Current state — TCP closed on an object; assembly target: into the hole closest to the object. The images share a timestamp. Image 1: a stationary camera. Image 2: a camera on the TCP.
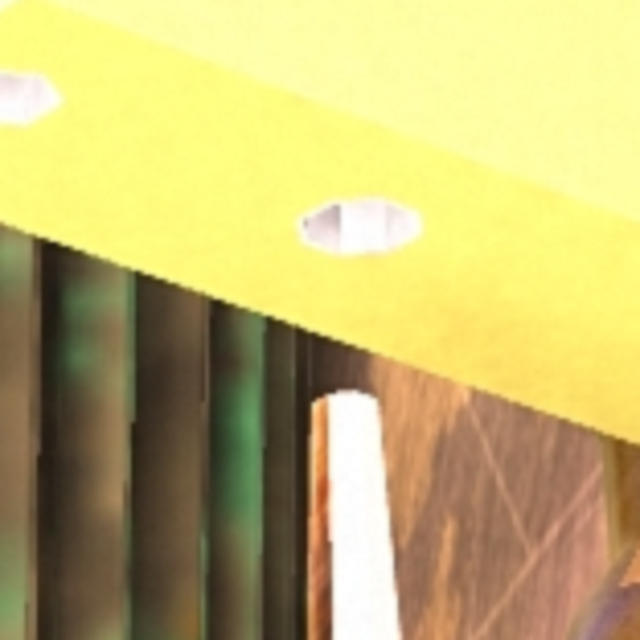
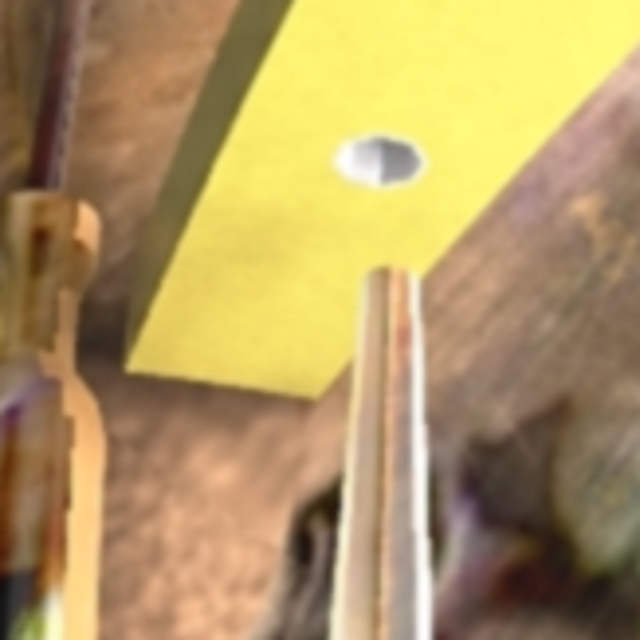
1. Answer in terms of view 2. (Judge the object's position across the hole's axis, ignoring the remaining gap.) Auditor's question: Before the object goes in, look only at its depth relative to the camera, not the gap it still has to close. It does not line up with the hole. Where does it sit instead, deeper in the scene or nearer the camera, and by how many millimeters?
Nearer the camera, 3 mm
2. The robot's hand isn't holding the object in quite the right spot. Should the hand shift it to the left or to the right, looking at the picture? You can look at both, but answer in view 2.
It should shift it to the left.
